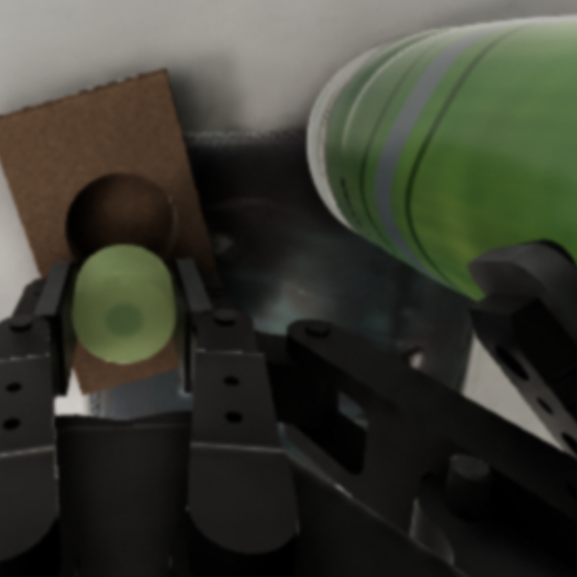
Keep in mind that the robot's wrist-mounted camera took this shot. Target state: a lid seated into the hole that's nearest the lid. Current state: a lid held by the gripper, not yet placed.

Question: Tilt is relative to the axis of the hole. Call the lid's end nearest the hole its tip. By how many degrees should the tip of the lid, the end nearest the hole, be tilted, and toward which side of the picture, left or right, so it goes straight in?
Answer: 4° to the left
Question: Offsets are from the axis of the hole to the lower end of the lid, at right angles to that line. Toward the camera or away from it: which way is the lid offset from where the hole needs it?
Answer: Away
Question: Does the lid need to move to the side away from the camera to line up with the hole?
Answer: No
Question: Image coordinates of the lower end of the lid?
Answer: (124, 289)
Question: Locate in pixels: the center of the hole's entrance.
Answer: (122, 228)
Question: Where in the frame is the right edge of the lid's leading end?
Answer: (171, 282)
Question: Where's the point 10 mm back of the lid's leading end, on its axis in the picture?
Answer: (124, 305)
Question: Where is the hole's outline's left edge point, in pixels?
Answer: (66, 237)
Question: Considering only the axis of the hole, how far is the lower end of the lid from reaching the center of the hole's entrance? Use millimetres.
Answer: 5.6 mm
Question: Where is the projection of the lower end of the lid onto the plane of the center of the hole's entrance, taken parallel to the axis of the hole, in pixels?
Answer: (122, 281)
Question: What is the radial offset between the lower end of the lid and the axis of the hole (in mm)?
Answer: 17.5
